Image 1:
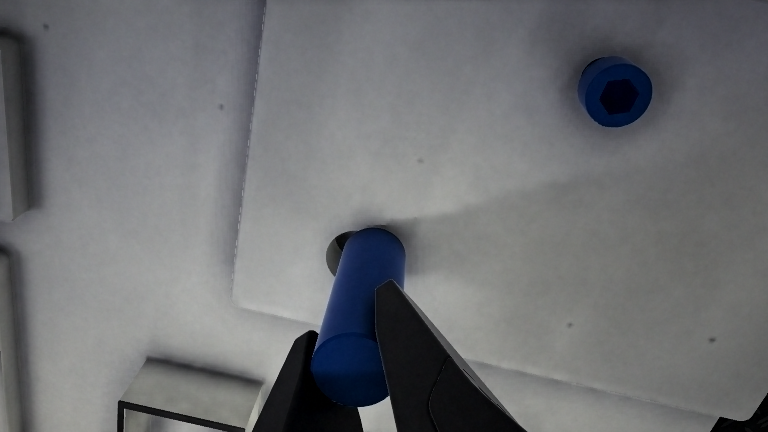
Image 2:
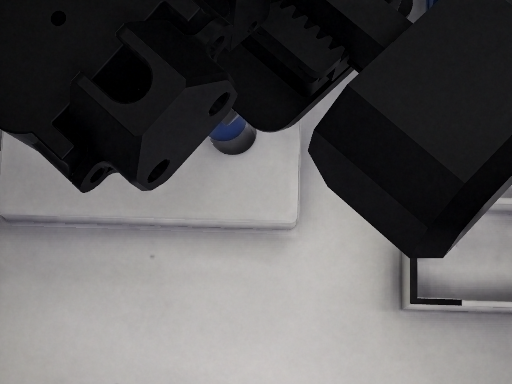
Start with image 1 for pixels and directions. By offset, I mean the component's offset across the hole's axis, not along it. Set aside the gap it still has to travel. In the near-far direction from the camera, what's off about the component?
It's too near the camera.
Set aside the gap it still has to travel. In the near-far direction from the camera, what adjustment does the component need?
Move it farther from the camera.
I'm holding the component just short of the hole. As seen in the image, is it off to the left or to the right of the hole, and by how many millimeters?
To the right, 3.9 mm
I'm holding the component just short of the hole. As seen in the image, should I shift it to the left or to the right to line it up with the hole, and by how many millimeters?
To the left, 3.9 mm
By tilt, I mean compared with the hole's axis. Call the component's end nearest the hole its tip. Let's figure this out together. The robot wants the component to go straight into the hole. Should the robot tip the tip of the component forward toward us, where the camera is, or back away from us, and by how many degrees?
Forward toward us, 5 degrees.
